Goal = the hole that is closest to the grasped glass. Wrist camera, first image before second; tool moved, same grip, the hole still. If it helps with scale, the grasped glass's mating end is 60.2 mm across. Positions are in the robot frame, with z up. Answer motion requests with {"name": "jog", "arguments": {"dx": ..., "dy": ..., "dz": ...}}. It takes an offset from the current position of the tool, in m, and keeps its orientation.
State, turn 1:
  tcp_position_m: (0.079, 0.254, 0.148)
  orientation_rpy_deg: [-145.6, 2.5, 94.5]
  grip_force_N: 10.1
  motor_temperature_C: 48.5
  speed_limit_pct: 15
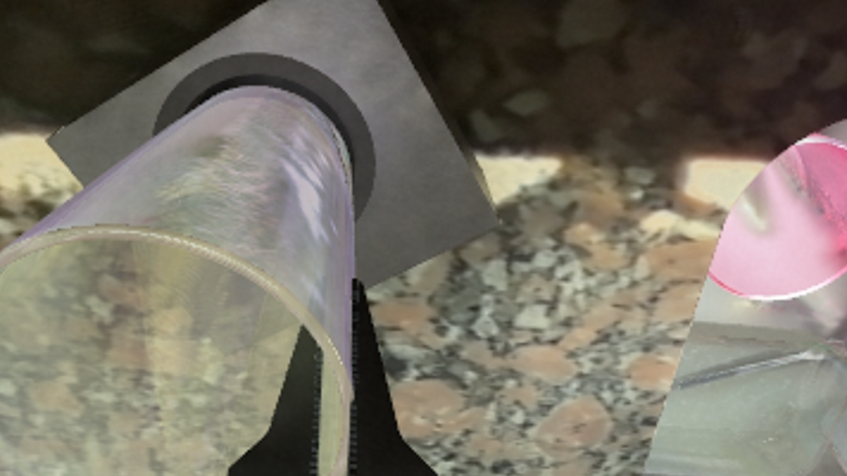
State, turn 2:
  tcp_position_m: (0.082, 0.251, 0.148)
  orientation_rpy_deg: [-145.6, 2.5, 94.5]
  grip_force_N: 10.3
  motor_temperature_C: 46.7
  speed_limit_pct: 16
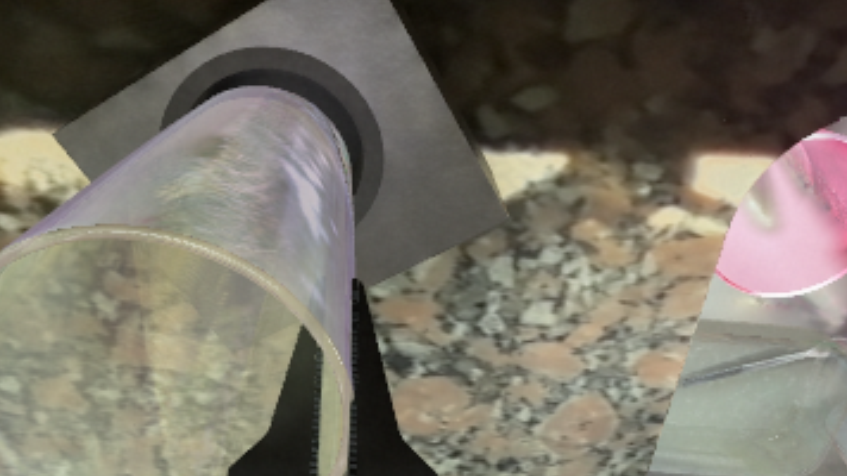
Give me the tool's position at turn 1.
(0.079, 0.254, 0.148)
